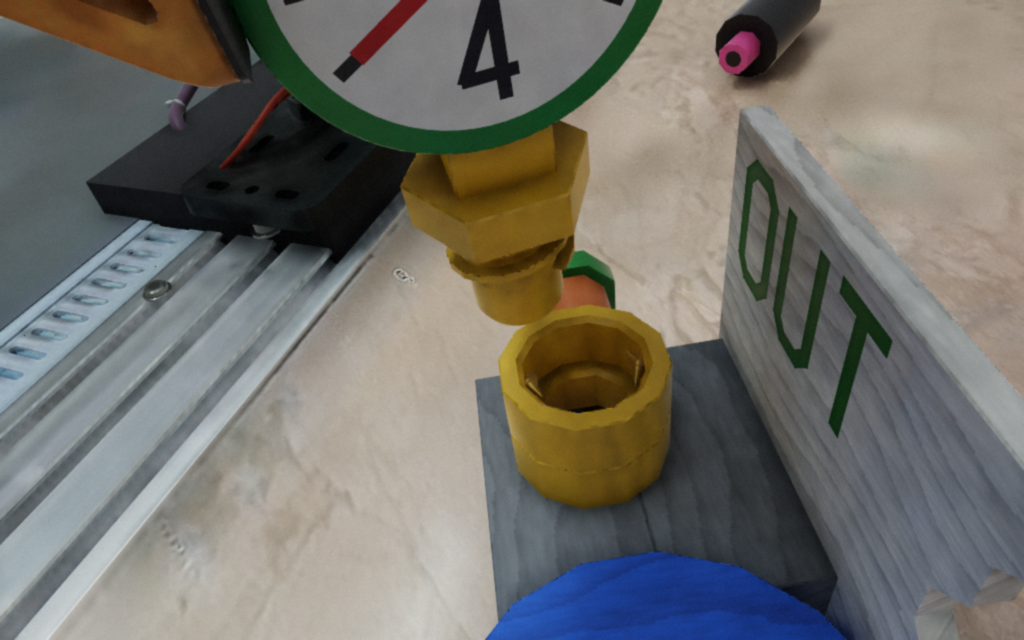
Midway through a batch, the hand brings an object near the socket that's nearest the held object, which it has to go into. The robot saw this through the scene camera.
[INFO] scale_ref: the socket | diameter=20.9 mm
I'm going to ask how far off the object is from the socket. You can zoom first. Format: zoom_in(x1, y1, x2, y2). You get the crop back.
zoom_in(230, 20, 790, 580)
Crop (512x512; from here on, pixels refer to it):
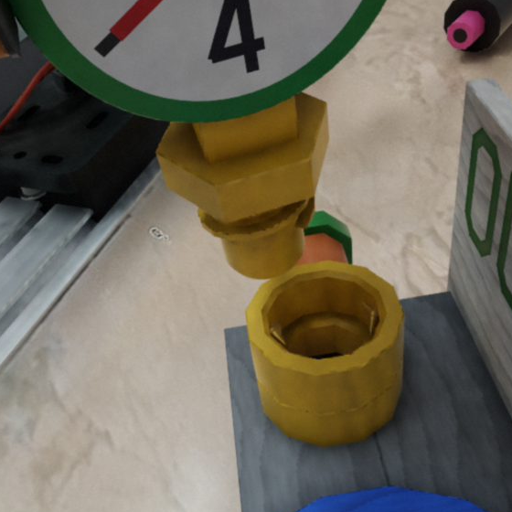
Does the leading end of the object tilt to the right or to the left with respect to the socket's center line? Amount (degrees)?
right, 1°
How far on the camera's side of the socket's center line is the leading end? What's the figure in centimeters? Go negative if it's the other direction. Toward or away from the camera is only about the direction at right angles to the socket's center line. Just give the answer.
-0.68
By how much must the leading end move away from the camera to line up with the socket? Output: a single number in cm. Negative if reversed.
-0.68
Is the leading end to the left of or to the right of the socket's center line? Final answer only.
left
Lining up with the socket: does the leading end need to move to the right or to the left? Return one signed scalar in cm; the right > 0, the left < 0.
+0.93
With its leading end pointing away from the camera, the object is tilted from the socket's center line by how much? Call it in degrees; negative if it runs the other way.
+7
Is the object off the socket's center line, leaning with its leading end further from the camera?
yes
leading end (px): x=265, y=253
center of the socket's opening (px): x=322, y=311
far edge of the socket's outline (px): x=316, y=272
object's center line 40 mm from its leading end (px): x=229, y=61
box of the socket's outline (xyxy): [264, 272, 382, 357]
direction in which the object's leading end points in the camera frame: [0.13, 0.65, 0.75]
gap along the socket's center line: 1.02 cm
